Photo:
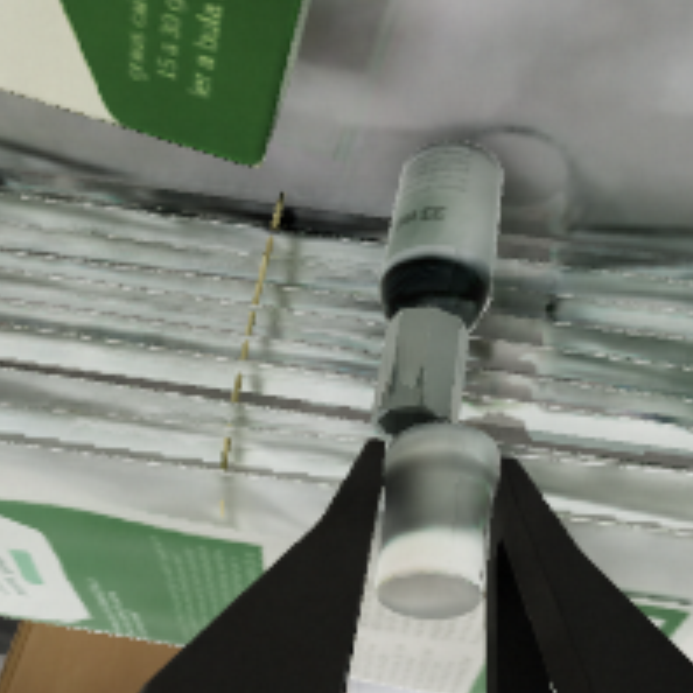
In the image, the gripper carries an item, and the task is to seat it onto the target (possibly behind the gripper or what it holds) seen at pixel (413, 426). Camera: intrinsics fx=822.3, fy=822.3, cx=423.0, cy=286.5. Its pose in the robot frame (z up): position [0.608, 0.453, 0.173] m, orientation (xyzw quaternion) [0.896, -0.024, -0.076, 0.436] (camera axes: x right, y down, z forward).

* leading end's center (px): (442, 453)
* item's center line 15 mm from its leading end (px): (436, 521)
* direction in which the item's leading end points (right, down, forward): [0.09, -0.66, 0.74]
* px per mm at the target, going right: 5.1
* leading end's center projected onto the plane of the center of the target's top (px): (444, 431)
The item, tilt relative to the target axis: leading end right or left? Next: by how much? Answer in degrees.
1 degree left
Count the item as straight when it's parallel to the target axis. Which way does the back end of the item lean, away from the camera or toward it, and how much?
Toward the camera, 10 degrees.
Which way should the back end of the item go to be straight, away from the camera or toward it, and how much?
Away from the camera, 10 degrees.
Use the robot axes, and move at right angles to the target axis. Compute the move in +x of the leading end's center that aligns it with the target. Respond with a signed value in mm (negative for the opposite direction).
-6.0
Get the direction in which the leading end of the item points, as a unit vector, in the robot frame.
[-0.04, -0.18, -0.98]
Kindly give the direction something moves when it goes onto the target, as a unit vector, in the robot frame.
[0.00, 0.00, -1.00]
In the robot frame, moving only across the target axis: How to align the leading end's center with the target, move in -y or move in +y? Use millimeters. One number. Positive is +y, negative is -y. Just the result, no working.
1.2
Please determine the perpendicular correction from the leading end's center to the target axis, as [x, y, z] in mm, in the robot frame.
[-6.0, 1.2, 0.0]
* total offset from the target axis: 6.1 mm
